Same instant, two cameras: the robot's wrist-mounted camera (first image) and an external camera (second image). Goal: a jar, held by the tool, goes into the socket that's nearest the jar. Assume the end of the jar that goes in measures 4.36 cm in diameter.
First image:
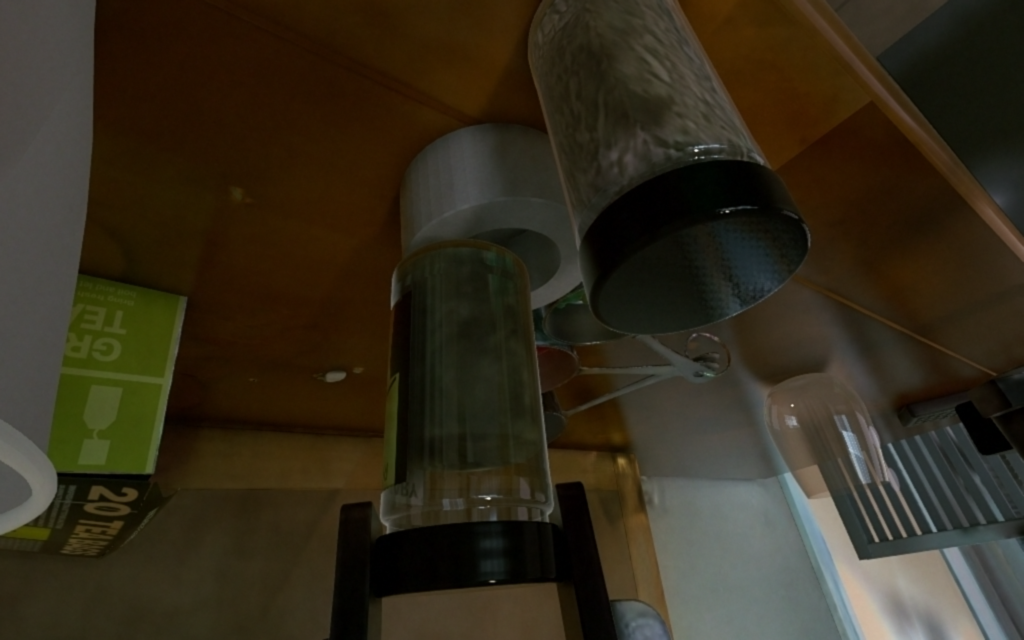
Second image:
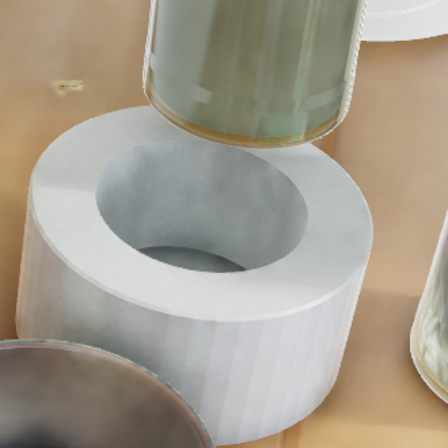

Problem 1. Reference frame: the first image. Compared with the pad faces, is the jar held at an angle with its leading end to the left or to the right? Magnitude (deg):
Right, 2°
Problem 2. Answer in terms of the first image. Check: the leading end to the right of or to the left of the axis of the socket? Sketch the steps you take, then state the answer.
Leading end at [461, 278], socket at [502, 267]
Gap along the axis ≈ 13.5 mm
Pushed straight in, it lands at [458, 245]
Its miss has a component of 40.5 px to the left
Scale that way ≈ 2.83 px/mm
Offset = 40.5 / 2.83 = 14.3 mm
=> Left
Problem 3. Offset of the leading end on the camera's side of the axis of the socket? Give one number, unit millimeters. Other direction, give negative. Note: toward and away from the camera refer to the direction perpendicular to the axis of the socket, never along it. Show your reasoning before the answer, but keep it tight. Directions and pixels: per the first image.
The first image: leading end at [461, 278], socket at [502, 267]
The second image: leading end at [244, 97], socket at [202, 203]
Let g be the gap along the axis, d the offset away from the first image's camera, and s the offset to the right in the first image
s ≈ -14.3 mm
In the first image it looks 1.2 mm out along the axis: 0.81 g + 0.58 d + 0.03 s = 1.2
In the second image it looks 23.5 mm out along the axis: 0.8 g - 0.35 d - 0.49 s = 23.5
Solving: g = 13.6 mm, d = -16.1 mm
=> 16.1
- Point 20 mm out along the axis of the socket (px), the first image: [509, 314]
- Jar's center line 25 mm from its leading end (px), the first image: [463, 346]
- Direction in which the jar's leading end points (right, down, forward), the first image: [-0.07, -0.87, 0.49]
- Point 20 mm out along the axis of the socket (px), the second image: [216, 124]
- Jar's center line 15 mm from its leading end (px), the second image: [253, 34]
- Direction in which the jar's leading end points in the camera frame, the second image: [-0.08, 0.80, 0.60]
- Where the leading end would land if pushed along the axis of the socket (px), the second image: [234, 148]
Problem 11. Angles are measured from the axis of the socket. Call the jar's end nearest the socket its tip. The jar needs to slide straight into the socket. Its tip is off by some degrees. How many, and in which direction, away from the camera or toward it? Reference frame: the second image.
3 degrees, toward the camera.
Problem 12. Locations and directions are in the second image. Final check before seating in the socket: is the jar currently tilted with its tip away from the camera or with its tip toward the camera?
It is tilted with its tip 3° toward the camera.
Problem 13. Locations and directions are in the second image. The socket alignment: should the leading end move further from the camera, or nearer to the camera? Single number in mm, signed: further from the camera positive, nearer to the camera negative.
-21.1
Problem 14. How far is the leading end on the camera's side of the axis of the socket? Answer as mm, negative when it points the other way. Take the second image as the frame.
-21.1
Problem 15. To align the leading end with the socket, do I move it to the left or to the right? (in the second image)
Left
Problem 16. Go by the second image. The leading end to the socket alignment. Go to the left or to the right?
Left
